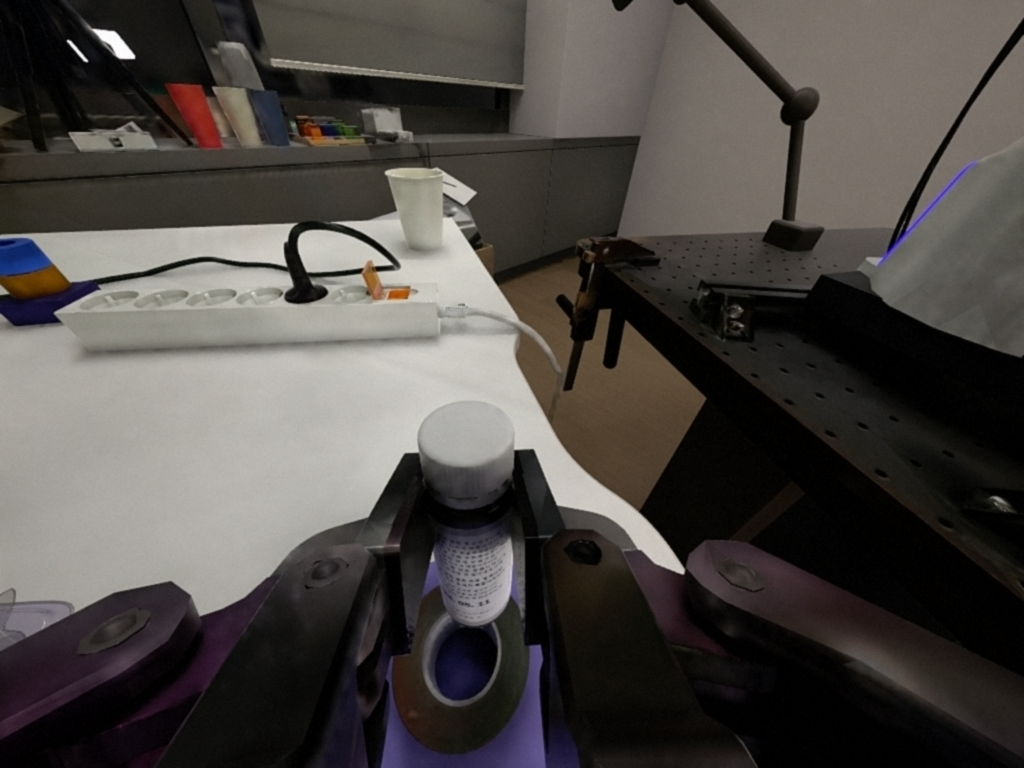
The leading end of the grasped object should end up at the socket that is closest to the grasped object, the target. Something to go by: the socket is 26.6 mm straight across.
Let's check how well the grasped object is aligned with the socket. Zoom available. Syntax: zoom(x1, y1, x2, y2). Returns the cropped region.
zoom(260, 388, 640, 768)
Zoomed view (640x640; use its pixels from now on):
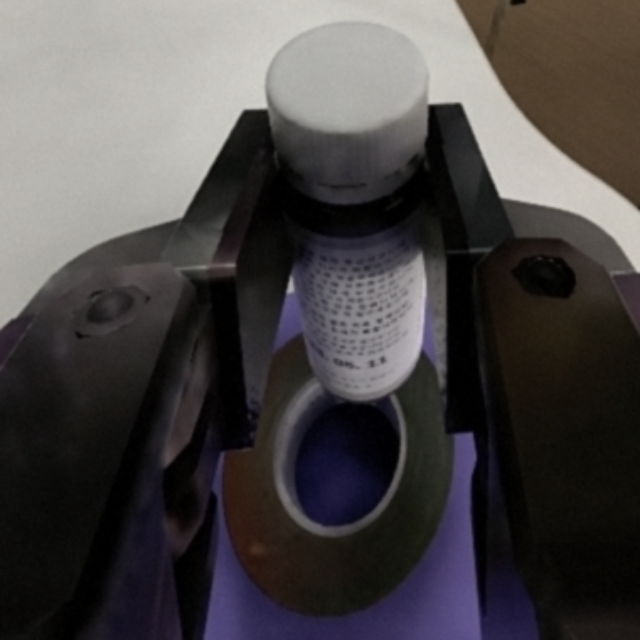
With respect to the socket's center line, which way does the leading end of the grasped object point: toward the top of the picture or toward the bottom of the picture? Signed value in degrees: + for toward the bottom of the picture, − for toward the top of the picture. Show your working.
Leading end at [365, 340]
50 mm back along its center line: [356, 198]
If it were straight, that would be at [355, 227]
The difference has a component of 29.2 px toward the top of the picture
At about 6.19 px/mm, that's 29.2 / 6.19 = 4.7 mm
Its top leans asin(4.7 / 50) = 5° that way, so its leading end points toward the bottom of the picture
Answer: 5
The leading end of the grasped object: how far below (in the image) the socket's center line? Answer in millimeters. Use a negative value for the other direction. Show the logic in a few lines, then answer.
Leading end at [365, 340], socket at [340, 443]
Gap along the axis ≈ 26.4 mm
Pushed straight in, it lands at [369, 377]
Its miss has a component of 65.9 px toward the top of the picture
Scale that way ≈ 5.28 px/mm
Offset = 65.9 / 5.28 = 12.5 mm
Answer: -12.5
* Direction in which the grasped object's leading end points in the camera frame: [-0.03, 0.82, 0.57]
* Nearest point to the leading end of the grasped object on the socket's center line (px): [331, 413]
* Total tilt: 5 deg
